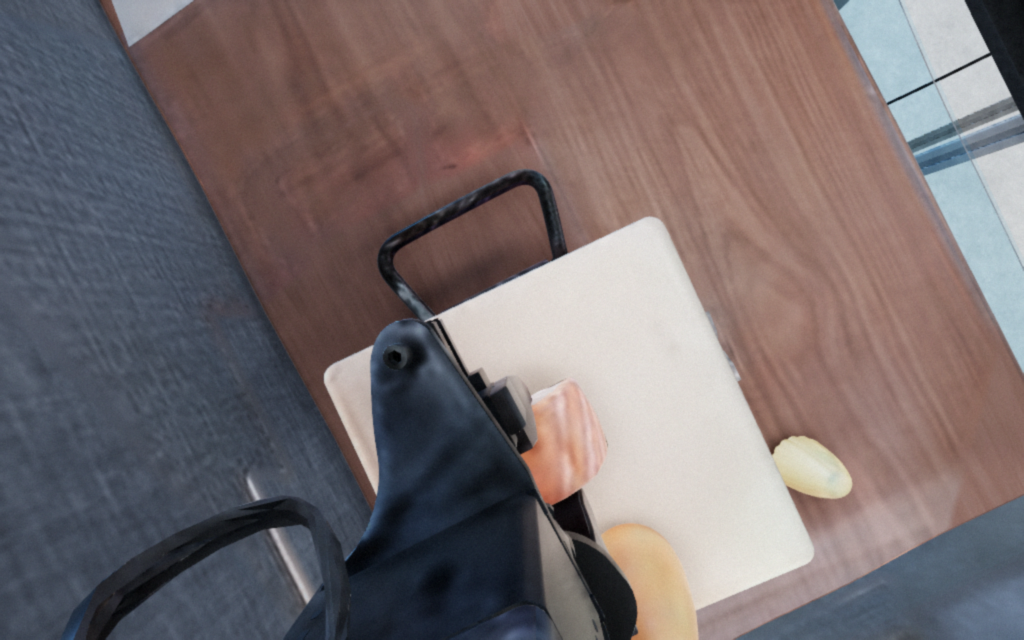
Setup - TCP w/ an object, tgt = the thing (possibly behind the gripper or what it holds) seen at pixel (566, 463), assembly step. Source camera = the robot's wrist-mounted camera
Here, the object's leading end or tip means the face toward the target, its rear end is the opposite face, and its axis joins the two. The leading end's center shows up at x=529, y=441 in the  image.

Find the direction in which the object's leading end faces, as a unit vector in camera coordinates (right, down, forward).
[0.04, -0.02, 1.00]
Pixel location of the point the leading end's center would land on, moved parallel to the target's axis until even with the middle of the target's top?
x=528, y=430
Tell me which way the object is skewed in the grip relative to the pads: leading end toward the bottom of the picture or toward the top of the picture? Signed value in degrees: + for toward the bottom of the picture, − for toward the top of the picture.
1
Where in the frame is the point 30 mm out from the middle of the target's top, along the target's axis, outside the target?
x=575, y=497
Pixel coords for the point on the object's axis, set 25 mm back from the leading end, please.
x=529, y=467
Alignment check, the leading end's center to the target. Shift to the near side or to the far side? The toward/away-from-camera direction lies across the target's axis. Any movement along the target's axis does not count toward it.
Far side
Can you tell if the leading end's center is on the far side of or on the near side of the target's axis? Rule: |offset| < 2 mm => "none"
Near side
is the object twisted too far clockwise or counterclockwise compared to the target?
counterclockwise
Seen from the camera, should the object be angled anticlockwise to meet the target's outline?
No
